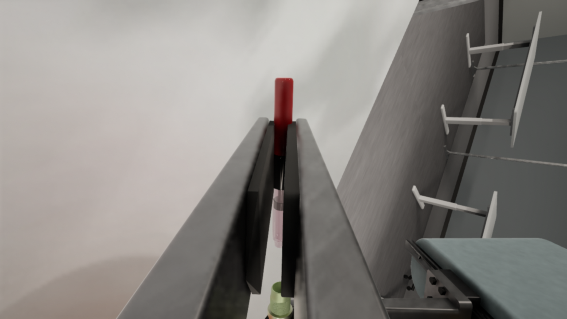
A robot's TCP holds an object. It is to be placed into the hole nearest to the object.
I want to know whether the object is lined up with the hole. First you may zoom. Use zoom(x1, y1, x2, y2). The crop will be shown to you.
zoom(200, 150, 350, 300)
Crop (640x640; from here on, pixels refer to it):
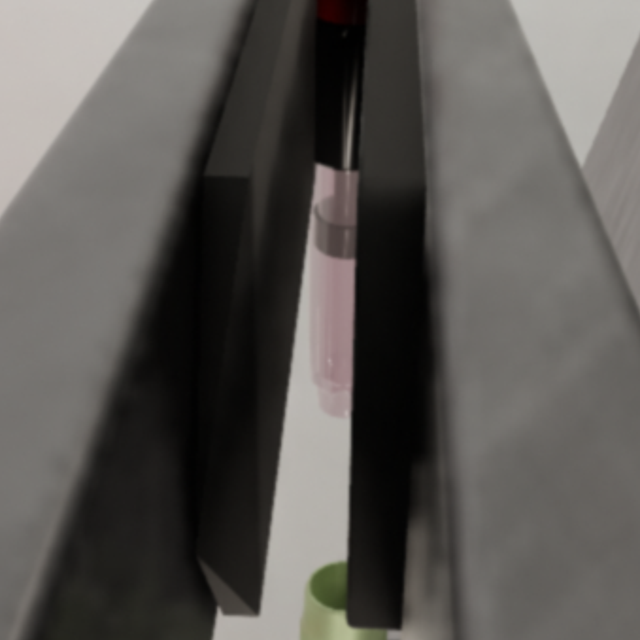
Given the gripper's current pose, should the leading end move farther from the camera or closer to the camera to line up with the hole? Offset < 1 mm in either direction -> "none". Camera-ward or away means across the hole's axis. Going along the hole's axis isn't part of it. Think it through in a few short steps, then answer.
Leading end at (343, 399), hole at (344, 585)
Gap along the axis ≈ 17.3 mm
Pushed straight in, it lands at (339, 548)
Its miss has a component of 37.7 px farther from the camera
Scale that way ≈ 6.29 px/mm
Offset = 37.7 / 6.29 = 6.0 mm
=> Closer
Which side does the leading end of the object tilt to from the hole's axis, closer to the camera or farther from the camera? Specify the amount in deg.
13 degrees farther
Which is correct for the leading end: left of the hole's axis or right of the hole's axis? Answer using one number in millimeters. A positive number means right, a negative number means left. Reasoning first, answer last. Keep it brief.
Leading end at (343, 399), hole at (344, 585)
Gap along the axis ≈ 17.3 mm
Pushed straight in, it lands at (339, 548)
Its miss has a component of 6.9 px left
Scale that way ≈ 9.47 px/mm
Offset = 6.9 / 9.47 = 0.7 mm
=> -0.7
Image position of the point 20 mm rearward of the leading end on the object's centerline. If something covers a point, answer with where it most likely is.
(346, 237)
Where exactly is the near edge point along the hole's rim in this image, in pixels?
(344, 610)
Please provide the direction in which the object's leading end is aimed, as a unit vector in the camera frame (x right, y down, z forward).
[-0.02, 0.93, 0.38]
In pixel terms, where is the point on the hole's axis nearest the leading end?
(349, 430)
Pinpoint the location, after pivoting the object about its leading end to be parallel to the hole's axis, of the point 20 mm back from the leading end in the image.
(348, 217)
